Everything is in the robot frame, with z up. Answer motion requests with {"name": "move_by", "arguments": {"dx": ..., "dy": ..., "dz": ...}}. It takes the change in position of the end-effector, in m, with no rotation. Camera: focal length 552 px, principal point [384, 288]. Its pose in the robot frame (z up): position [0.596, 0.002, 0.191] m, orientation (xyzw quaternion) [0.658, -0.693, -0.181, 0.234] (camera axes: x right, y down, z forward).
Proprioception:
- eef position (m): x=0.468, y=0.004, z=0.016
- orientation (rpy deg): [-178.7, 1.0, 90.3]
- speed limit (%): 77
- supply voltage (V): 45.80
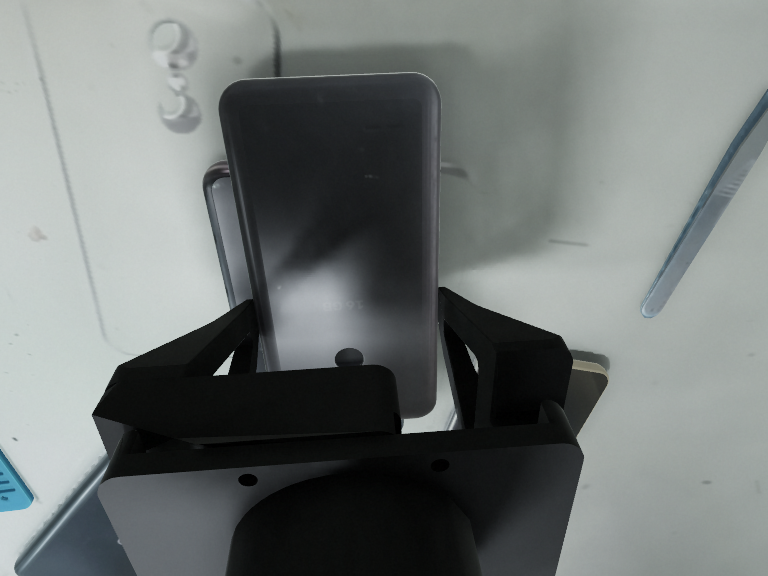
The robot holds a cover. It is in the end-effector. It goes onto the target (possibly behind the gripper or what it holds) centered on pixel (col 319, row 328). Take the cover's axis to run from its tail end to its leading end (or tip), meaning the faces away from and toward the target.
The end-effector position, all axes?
x=0.468, y=0.004, z=0.016
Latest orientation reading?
[-178.7, 1.0, 90.3]
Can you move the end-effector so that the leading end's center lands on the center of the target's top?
{"name": "move_by", "arguments": {"dx": -0.029, "dy": 0.012, "dz": -0.006}}
